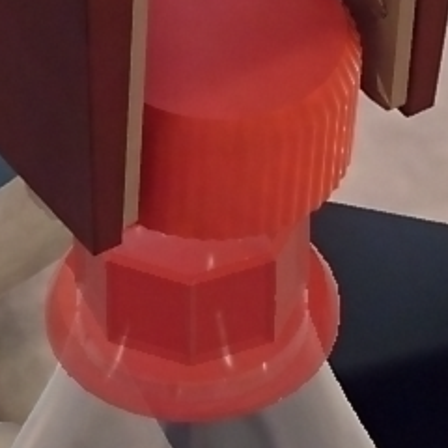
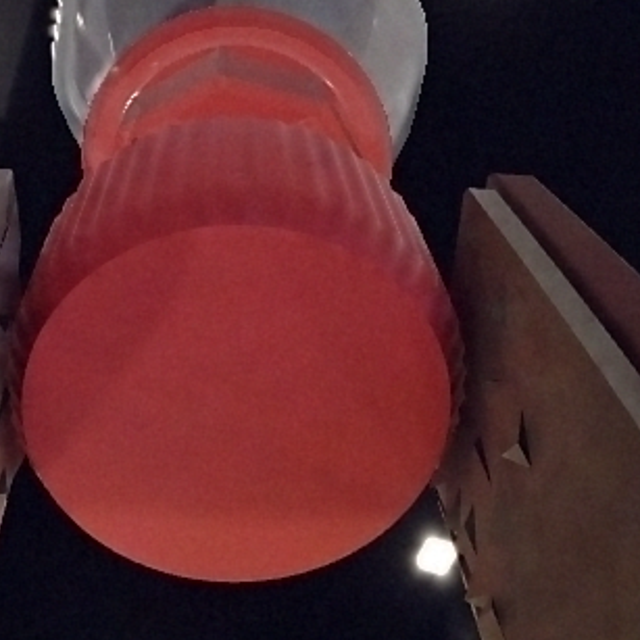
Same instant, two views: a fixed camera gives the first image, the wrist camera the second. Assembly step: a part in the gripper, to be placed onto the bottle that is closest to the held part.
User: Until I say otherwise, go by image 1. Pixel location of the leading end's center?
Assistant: (208, 135)
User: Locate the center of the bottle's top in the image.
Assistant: (191, 200)
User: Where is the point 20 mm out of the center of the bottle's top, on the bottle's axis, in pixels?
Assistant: (189, 63)
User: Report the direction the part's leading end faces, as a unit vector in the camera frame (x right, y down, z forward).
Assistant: [-0.08, 0.68, 0.73]
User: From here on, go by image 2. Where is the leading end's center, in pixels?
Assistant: (234, 306)
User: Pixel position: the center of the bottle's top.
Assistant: (235, 215)
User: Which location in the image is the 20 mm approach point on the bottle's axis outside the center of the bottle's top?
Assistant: (232, 314)
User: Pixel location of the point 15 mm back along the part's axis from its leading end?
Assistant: (236, 416)
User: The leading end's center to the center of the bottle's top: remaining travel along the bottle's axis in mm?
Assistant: 12.0 mm
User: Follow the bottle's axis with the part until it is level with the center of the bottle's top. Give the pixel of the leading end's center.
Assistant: (236, 248)
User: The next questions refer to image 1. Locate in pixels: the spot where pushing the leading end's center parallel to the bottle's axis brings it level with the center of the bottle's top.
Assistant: (209, 216)
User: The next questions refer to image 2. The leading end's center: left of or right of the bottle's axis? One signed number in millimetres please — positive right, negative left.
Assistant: +0.1
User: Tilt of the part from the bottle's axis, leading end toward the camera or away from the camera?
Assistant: toward
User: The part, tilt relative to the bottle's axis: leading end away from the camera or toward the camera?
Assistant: toward
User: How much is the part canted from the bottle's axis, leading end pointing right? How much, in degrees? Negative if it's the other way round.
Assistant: -1
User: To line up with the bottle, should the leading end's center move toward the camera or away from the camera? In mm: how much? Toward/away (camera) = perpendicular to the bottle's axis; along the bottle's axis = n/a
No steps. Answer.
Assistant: toward, 3.1 mm
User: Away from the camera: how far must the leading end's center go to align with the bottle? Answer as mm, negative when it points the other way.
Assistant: -3.1
